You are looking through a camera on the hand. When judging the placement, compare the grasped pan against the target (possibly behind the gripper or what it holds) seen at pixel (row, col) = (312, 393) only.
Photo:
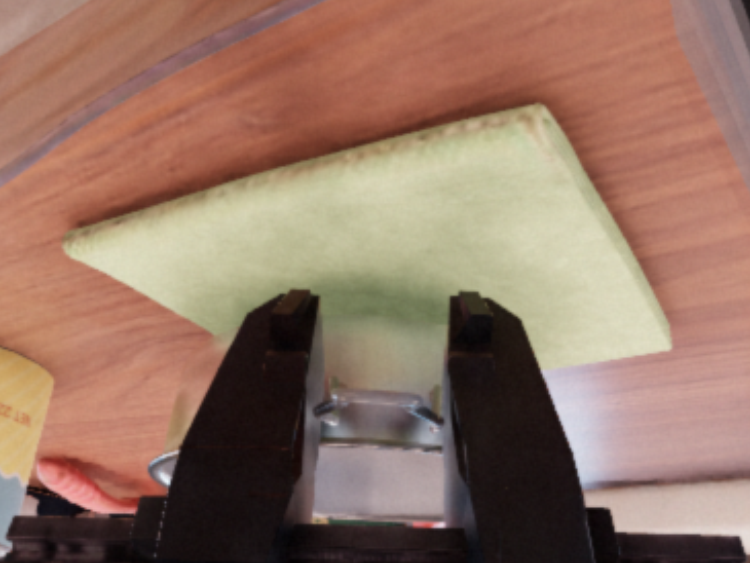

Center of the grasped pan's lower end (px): [366, 375]
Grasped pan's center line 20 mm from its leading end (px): [361, 453]
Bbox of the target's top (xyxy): [56, 127, 679, 402]
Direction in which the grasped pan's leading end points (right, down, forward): [0.05, -0.89, 0.44]
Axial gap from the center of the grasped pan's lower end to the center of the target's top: 7 mm
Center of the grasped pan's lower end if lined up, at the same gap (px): [392, 339]
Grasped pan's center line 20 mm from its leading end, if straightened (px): [360, 452]
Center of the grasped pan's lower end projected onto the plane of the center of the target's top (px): [367, 351]
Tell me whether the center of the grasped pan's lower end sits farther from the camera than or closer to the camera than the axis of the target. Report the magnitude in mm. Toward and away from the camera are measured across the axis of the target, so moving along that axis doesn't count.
25 mm farther
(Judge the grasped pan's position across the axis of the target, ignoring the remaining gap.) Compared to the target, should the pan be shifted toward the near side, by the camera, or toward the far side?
Toward the near side, 25 mm.
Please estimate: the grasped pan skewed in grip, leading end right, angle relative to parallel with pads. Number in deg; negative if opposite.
1
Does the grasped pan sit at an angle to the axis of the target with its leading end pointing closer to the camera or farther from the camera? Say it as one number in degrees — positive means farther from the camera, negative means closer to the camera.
-2
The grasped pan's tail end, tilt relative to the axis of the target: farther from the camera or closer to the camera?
Farther
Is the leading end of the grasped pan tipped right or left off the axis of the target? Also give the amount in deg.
1° left
